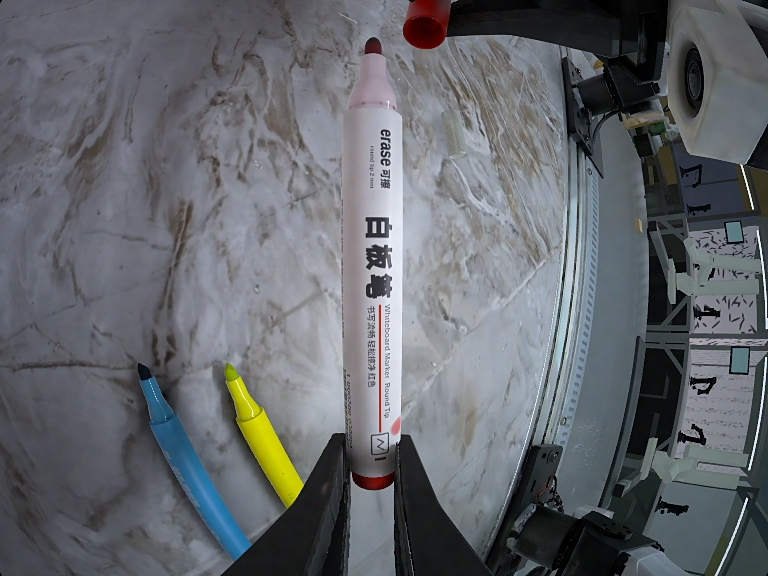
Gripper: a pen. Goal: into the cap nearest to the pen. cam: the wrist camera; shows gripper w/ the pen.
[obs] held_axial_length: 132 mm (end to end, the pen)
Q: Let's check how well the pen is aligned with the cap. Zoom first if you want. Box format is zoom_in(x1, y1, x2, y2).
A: zoom_in(300, 0, 490, 190)
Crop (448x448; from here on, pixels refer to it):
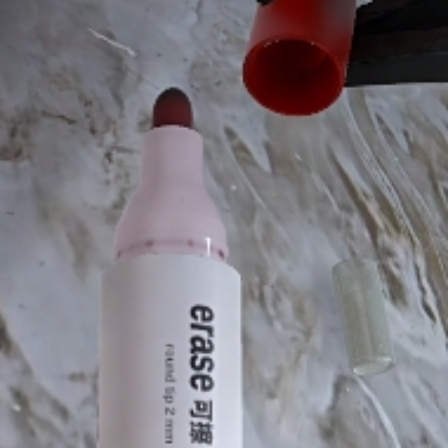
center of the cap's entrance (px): [292, 77]
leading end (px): [172, 89]
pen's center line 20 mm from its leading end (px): [170, 227]
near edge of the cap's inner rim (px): [305, 42]
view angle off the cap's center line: 28.8 degrees
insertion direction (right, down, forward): [0.16, -0.95, 0.28]
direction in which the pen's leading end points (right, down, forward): [0.00, -0.99, -0.14]
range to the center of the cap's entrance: 12.9 cm
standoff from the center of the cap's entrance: 26.2 mm
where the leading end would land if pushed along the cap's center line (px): [207, 8]
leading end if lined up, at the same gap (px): [275, 167]
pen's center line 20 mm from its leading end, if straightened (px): [137, 179]
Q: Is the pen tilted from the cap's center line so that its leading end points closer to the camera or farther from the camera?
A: closer
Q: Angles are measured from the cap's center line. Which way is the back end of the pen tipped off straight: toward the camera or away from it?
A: The back end is tipped away from the camera.
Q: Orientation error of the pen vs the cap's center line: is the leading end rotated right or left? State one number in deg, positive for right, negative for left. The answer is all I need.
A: -12.8
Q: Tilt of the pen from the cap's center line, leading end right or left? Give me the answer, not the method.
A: left
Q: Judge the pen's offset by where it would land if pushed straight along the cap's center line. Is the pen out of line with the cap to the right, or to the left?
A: left
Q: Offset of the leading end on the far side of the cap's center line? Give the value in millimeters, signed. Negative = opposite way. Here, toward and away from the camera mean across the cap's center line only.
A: -8.2
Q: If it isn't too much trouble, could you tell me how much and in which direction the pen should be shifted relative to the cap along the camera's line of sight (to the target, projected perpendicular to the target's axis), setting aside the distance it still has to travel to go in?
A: 8.2 mm away from the camera
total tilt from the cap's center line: 26.1 degrees
